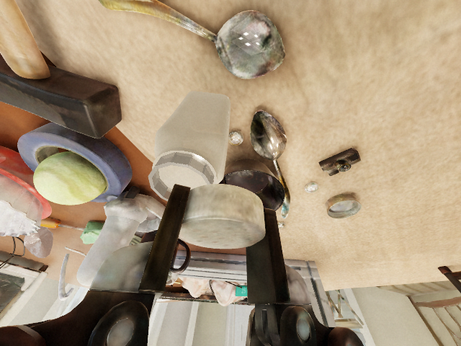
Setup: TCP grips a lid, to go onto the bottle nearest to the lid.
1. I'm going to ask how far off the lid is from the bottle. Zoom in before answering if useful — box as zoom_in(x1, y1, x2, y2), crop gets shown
zoom_in(100, 30, 370, 300)
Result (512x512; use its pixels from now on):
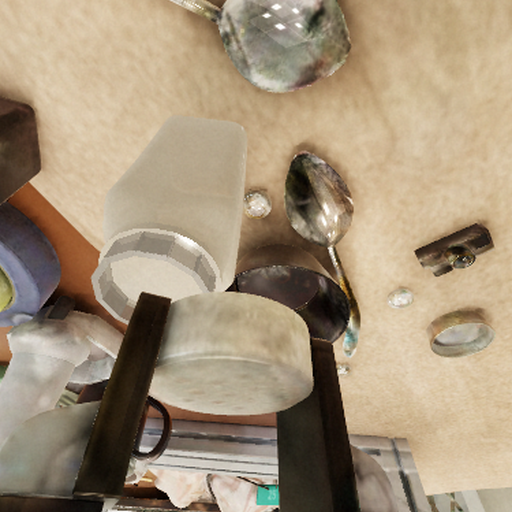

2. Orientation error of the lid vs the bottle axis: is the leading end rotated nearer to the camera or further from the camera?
Nearer

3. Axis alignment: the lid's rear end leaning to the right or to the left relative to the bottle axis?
Right

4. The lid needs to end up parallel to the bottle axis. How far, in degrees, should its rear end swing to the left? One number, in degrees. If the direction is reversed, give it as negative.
3.5

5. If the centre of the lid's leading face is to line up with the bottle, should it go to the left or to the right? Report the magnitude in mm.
23.6 mm left

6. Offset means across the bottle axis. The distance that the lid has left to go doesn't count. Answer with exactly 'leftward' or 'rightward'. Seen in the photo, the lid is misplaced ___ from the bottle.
rightward
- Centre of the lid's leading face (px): (231, 333)
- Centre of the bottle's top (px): (153, 298)
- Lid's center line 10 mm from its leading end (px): (228, 369)
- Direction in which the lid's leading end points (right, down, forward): [0.04, -0.77, 0.63]
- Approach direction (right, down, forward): [0.06, -0.66, 0.75]
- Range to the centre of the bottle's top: 9.3 cm
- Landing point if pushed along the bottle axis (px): (234, 306)
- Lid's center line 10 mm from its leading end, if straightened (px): (227, 366)
